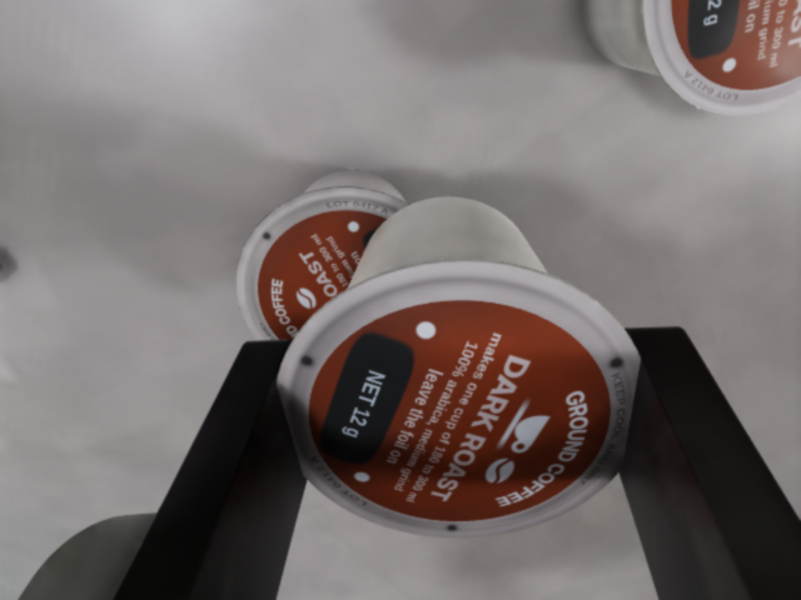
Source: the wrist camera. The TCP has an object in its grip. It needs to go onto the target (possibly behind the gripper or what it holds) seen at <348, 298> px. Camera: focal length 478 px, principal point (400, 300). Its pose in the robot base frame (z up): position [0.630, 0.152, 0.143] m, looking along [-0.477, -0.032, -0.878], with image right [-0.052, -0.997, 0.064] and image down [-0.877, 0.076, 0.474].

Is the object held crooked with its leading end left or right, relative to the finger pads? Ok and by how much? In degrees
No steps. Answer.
2° left
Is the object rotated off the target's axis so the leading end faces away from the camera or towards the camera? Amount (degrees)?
1° towards
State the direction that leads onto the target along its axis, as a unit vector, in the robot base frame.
[0.00, 0.00, -1.00]
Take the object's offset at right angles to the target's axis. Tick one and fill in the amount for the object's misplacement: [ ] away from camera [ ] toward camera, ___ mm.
Toward camera, 4 mm
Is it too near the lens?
Yes
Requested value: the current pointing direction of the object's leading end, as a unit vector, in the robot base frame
[0.03, -0.11, -0.99]
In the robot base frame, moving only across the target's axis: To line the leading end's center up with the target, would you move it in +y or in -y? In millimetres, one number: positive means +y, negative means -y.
22
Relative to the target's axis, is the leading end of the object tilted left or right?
right
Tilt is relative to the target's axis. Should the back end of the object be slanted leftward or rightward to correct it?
It should be slanted rightward.
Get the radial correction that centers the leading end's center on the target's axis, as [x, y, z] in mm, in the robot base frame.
[-5.0, 21.8, 0.0]
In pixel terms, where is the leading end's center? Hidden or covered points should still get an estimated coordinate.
(445, 277)
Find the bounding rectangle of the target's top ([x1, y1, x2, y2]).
[250, 205, 442, 374]
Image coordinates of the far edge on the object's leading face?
(450, 346)
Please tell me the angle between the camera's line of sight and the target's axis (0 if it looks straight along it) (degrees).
28
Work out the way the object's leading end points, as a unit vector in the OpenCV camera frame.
[0.05, -0.50, 0.86]
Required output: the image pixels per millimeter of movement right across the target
4.4
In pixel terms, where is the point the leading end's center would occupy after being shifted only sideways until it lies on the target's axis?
(348, 304)
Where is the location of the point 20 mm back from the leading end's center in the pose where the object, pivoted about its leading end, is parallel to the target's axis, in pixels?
(461, 324)
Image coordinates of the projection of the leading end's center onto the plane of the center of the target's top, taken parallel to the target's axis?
(443, 271)
